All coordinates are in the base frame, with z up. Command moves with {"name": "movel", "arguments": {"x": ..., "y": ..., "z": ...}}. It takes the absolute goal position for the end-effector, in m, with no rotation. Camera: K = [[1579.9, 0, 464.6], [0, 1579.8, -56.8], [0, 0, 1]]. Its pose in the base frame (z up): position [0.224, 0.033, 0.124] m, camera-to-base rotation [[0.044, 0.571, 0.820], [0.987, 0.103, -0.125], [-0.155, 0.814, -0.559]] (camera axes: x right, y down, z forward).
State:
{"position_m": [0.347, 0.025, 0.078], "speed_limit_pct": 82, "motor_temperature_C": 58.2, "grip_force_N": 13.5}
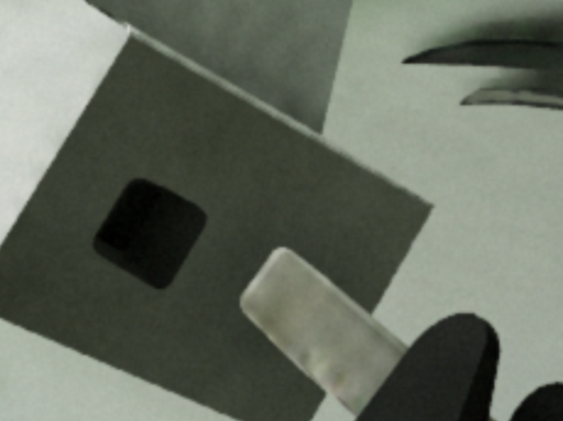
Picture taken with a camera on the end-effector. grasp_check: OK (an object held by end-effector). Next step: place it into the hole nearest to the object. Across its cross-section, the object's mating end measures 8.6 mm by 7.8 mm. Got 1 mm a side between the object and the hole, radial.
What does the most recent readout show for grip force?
13.5 N

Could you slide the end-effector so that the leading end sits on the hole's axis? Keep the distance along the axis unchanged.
{"name": "movel", "arguments": {"x": 0.344, "y": 0.020, "z": 0.081}}
